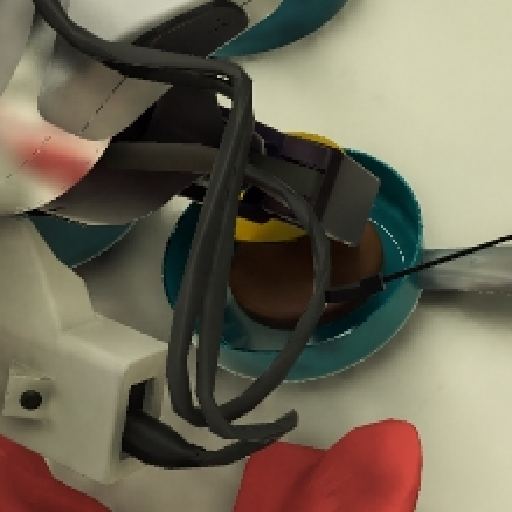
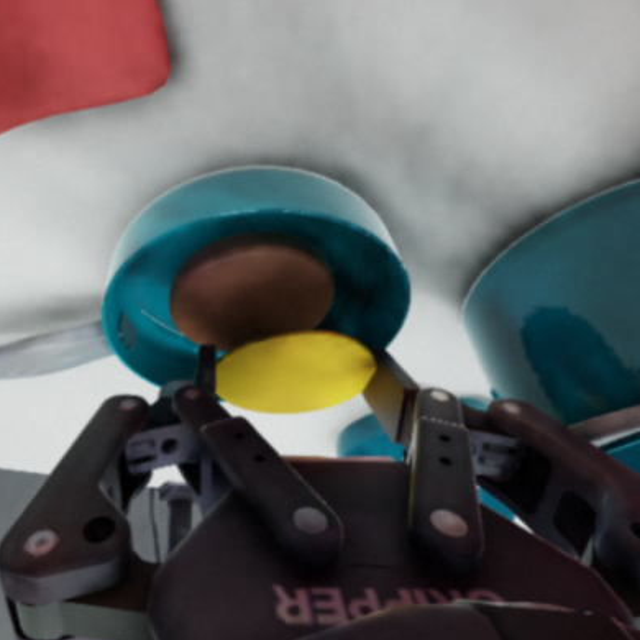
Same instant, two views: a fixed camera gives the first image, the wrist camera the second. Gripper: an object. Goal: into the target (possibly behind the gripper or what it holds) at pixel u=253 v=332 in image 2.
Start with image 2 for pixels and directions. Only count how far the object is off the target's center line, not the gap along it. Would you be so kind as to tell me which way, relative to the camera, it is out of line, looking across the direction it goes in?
Away from the camera

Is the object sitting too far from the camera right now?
Yes

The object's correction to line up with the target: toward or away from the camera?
Toward

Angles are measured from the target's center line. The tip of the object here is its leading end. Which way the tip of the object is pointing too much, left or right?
It points too much to the right.

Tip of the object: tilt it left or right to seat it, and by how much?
Left by 2.4°

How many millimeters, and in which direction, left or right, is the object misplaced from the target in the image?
12.1 mm, right

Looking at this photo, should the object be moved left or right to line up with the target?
It should be moved left.
